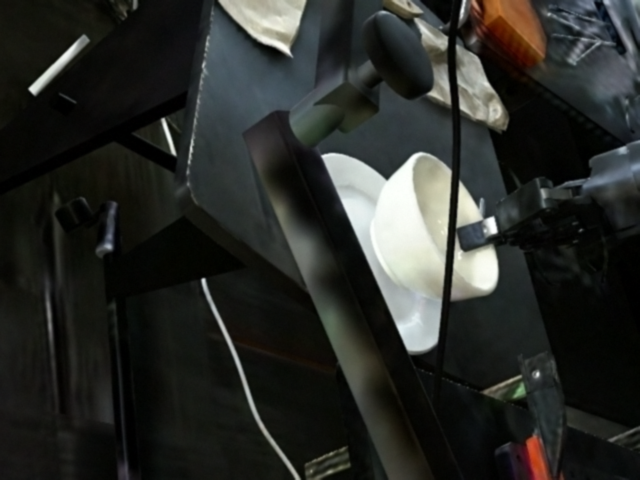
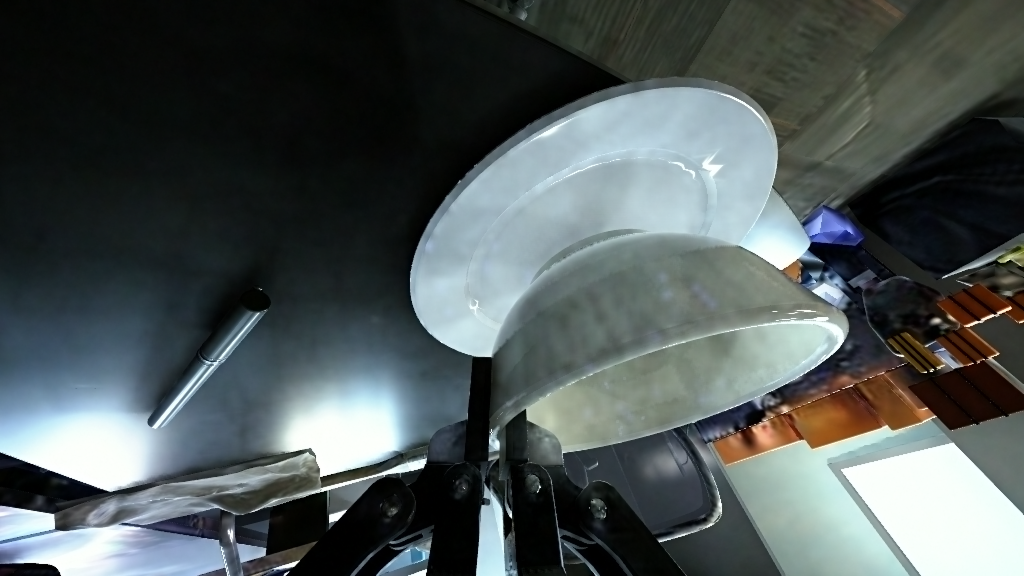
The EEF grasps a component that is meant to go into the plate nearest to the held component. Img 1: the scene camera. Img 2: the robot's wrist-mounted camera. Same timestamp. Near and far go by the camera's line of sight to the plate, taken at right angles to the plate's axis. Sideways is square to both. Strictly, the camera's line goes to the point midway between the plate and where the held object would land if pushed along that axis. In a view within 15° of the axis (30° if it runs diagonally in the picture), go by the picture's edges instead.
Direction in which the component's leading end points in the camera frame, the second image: [-0.19, -0.79, 0.58]

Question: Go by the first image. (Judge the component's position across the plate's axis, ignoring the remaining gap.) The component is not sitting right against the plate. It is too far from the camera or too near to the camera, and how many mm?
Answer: Too far from the camera, by 2 mm.

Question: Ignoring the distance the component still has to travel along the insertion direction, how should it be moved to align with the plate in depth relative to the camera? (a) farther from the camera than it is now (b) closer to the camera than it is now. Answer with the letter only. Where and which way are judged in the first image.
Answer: b
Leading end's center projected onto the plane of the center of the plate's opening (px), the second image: [589, 266]

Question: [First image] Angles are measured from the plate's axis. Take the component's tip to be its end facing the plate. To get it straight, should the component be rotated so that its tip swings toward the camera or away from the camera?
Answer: Away from the camera

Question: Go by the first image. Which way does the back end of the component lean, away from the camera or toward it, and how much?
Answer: Away from the camera, 4.5 degrees.
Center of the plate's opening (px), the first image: [379, 250]
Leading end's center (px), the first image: [395, 254]
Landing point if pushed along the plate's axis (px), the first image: [386, 259]

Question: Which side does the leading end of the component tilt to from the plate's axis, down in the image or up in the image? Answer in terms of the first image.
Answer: Up

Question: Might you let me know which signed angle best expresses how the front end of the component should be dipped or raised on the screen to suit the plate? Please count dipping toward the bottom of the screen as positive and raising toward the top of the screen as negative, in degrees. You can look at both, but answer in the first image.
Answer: +1.6°
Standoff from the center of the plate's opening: 0.010 m
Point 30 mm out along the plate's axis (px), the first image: [406, 235]
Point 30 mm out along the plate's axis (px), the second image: [619, 321]
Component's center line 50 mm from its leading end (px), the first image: [443, 228]
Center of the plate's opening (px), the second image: [594, 274]
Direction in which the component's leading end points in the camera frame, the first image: [-0.78, 0.43, 0.45]
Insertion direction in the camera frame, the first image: [-0.73, 0.44, 0.52]
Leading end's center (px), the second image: [597, 281]

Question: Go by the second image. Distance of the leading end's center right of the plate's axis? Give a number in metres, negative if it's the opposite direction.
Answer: 0.000
